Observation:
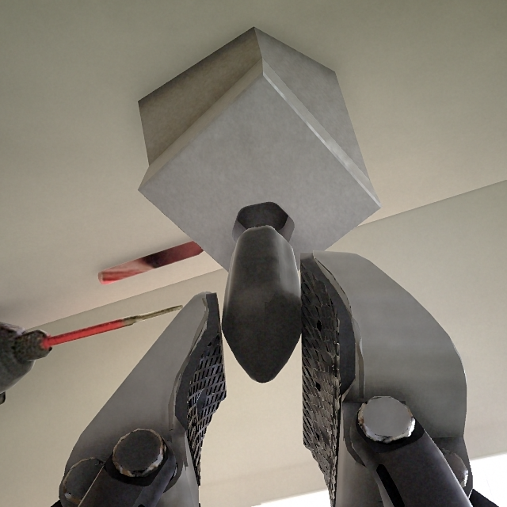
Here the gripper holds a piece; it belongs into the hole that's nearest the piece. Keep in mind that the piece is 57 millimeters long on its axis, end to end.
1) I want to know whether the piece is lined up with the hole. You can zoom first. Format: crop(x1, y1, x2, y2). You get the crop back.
crop(60, 150, 370, 460)
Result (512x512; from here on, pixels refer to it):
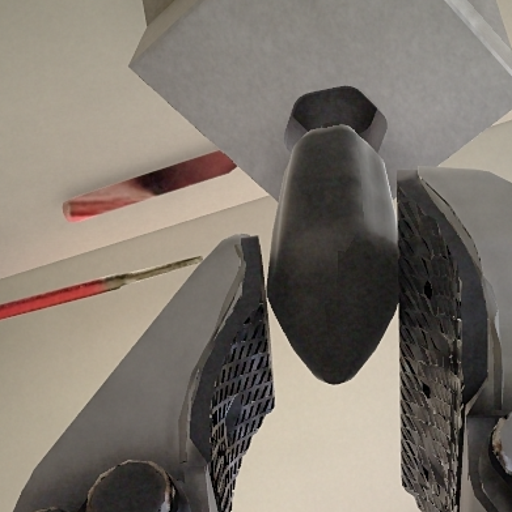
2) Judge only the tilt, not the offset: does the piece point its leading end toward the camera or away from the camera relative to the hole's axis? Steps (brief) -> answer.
If it were straight, the piece would be seen about 27° from end-on
It's seen about 32° from end-on
Its tail end leans 32 - 27 = 5° away from the camera, so its leading end points toward the camera
Answer: toward
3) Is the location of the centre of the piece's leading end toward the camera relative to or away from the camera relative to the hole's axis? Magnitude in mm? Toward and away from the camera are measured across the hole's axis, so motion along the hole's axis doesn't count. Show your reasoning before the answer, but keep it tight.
Leading end at (333, 134), hole at (335, 132)
Gap along the axis ≈ 6.6 mm
Pushed straight in, it lands at (333, 117)
Its miss has a component of 14.7 px toward the camera
Scale that way ≈ 4.87 px/mm
Offset = 14.7 / 4.87 = 3.0 mm
Answer: 3.0 mm toward
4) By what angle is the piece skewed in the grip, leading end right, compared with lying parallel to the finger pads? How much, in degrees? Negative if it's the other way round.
+1
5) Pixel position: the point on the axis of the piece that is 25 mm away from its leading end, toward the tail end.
(334, 220)
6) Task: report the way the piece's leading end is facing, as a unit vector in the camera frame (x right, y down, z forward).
[0.01, -0.57, 0.83]
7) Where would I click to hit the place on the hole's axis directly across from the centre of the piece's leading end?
(335, 149)
